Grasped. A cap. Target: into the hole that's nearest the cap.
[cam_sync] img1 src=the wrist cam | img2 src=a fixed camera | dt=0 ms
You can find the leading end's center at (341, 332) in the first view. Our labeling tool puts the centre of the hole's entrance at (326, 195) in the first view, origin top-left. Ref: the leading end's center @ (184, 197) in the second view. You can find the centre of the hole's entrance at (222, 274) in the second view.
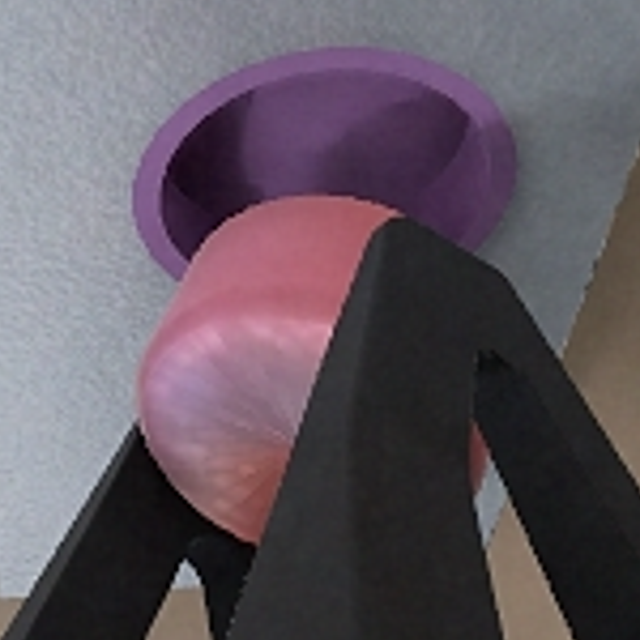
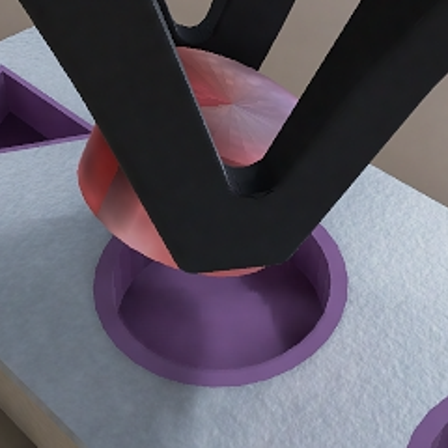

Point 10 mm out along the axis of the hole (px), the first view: (340, 269)
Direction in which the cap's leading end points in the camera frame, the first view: [0.22, -0.58, 0.78]
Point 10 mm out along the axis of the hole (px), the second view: (223, 228)
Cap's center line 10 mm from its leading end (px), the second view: (211, 143)
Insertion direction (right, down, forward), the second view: [-0.05, 0.79, 0.61]
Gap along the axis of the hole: 11.9 mm
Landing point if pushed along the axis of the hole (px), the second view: (185, 252)
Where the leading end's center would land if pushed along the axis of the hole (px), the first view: (325, 244)
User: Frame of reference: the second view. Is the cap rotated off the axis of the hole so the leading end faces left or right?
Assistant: Left
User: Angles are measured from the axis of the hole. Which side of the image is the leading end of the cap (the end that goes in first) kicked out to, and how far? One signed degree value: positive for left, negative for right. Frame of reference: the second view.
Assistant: 22°
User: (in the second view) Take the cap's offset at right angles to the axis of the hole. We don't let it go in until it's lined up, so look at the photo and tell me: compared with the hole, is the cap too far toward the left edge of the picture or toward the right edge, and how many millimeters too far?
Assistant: Toward the left edge, 5.7 mm
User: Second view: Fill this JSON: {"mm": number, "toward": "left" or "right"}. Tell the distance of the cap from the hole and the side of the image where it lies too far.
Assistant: {"mm": 5.7, "toward": "left"}
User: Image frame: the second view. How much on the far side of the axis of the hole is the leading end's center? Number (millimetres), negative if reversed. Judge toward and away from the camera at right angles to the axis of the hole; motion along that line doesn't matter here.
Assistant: 4.5
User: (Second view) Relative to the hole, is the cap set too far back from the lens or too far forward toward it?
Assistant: Too far back from the lens, 4.5 mm.
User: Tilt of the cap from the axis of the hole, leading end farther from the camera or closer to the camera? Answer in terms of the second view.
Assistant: Closer
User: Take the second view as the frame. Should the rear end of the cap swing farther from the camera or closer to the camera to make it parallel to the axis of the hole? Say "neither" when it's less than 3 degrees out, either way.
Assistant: Closer
